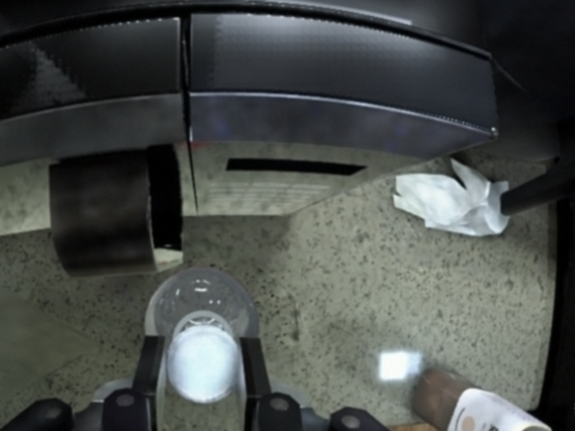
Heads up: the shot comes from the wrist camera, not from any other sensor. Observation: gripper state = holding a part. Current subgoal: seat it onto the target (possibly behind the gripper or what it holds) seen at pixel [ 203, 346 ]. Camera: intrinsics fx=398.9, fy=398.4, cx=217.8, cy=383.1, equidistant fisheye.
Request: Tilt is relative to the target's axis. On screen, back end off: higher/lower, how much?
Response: Higher, 8°
